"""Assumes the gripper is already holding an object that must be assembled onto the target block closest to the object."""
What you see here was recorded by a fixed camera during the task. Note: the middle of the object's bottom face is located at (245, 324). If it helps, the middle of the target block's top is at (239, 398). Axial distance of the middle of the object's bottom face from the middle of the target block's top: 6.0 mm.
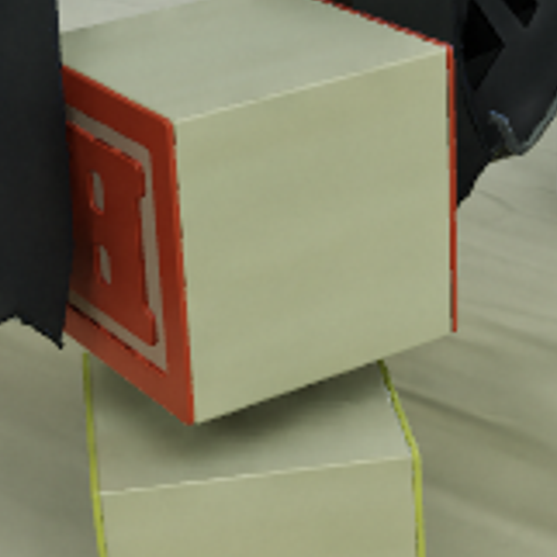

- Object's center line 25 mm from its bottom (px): (230, 84)
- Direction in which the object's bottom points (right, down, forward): [0.06, 0.93, 0.37]
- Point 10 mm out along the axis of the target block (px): (231, 306)
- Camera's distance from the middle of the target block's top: 19.1 cm
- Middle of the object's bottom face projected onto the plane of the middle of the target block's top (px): (250, 378)
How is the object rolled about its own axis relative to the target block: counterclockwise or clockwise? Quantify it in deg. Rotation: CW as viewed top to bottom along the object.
Counterclockwise, 26.2°
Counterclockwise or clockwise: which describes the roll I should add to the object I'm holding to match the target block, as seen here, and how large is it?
Clockwise, 26.2°.
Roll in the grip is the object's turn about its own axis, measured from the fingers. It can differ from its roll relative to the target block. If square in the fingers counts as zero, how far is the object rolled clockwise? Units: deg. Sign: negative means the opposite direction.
-7.8
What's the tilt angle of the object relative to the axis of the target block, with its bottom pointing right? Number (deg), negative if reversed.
-1.3
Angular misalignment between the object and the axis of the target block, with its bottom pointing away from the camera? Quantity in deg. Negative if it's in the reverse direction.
-0.3
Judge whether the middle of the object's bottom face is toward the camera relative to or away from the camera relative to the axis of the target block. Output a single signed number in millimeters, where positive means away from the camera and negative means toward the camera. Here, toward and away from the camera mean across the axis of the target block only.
4
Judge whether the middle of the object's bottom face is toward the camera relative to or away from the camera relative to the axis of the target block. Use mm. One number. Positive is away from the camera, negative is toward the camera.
4
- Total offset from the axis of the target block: 4 mm
